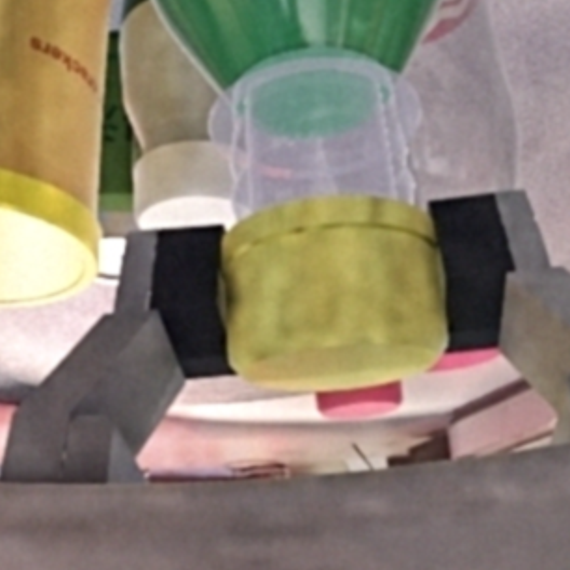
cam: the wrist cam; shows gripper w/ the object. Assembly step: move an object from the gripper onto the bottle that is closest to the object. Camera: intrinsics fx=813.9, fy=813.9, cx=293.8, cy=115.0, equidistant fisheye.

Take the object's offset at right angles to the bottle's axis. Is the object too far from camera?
Yes
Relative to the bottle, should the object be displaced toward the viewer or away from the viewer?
Toward the viewer
